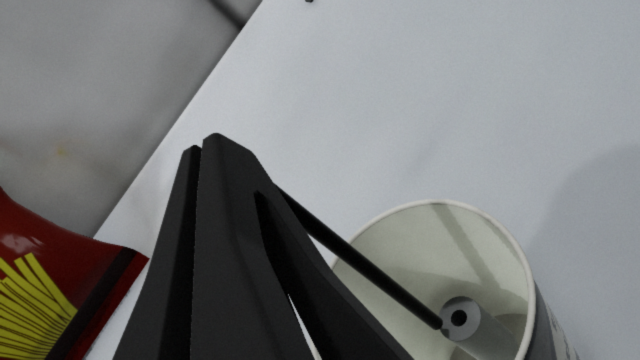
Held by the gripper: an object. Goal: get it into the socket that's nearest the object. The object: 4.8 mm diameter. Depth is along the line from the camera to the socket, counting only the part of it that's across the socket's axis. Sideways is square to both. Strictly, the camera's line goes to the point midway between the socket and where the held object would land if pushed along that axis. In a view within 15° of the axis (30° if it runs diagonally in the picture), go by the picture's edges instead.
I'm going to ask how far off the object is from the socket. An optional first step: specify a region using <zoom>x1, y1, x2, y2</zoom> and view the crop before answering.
<zoom>390, 260, 490, 360</zoom>
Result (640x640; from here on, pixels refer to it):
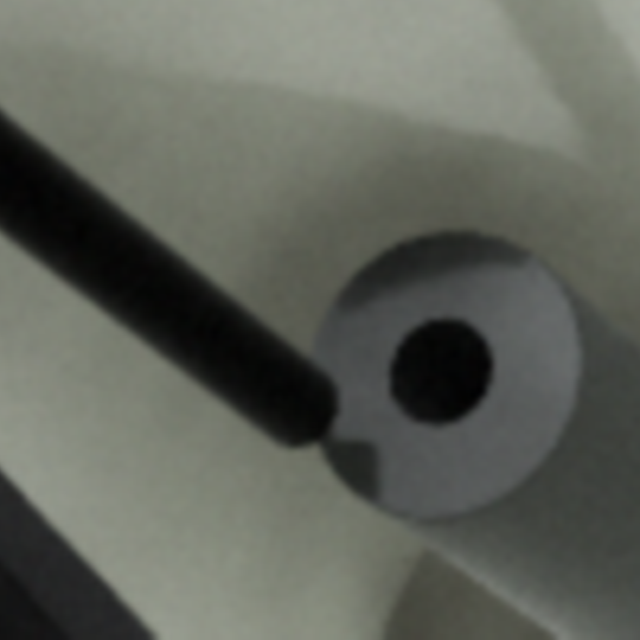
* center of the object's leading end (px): (297,405)
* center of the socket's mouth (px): (440,371)
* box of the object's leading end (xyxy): [256, 362, 338, 449]
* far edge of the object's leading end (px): (265,381)
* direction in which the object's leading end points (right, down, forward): [0.53, 0.48, 0.70]
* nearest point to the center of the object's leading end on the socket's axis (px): (390,333)
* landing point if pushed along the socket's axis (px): (348,442)

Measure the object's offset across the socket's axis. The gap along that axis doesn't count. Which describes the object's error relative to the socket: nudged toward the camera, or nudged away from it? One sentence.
It's nudged away from the camera.

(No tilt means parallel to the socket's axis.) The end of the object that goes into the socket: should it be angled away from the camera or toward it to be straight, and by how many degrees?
Toward the camera, 2.5°

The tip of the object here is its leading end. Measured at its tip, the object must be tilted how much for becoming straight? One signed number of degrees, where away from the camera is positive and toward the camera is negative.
-2.5°
